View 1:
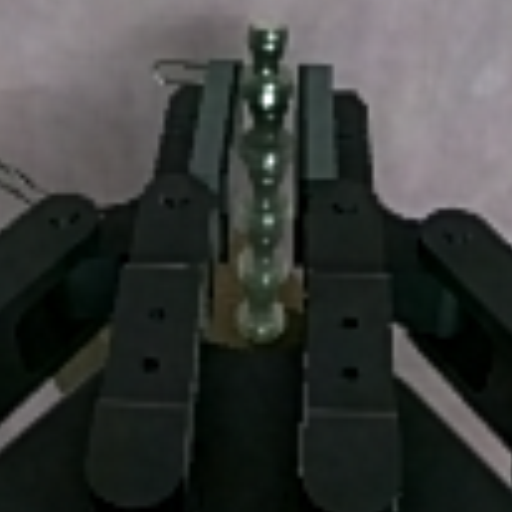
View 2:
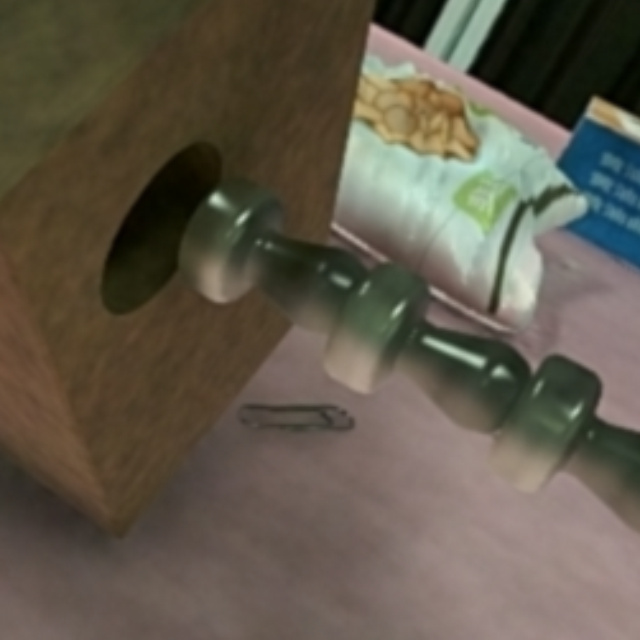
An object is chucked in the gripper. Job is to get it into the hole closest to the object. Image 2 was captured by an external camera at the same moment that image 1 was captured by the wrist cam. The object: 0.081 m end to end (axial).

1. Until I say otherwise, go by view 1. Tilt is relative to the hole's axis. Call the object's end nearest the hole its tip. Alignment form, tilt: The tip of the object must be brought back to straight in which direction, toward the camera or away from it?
The tip must be brought back 4° toward the camera.

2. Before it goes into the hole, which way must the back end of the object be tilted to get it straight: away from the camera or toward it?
The back end must be tilted 4° away from the camera.

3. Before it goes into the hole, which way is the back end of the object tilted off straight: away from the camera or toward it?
The back end is tilted 4° toward the camera.

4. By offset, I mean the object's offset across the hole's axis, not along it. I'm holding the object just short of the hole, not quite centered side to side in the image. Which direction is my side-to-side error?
Leftward.

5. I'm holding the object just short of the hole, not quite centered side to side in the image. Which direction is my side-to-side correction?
Rightward.

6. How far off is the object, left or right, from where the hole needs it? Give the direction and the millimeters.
5.4 mm left
